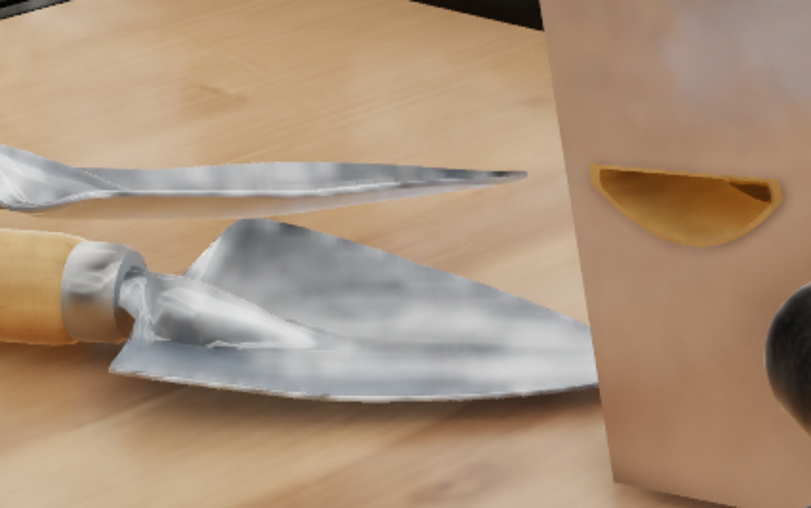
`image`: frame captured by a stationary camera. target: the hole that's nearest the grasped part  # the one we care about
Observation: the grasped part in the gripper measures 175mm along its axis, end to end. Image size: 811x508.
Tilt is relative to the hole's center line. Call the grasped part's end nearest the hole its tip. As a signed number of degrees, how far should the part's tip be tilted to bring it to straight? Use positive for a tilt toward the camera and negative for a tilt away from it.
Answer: -2°

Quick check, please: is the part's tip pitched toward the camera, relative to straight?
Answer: Yes

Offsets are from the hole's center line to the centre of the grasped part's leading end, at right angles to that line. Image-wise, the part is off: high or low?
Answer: High

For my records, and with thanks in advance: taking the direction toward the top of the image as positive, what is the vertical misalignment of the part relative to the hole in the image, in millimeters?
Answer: +10.7 mm

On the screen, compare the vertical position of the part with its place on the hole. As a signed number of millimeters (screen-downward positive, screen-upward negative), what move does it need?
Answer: +10.7 mm

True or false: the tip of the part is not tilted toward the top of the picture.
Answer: True

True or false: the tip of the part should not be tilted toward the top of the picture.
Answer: False

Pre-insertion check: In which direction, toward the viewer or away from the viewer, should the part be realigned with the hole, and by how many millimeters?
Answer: Toward the viewer, 4.7 mm

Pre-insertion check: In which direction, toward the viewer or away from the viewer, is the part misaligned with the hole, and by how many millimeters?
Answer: Away from the viewer, 4.7 mm
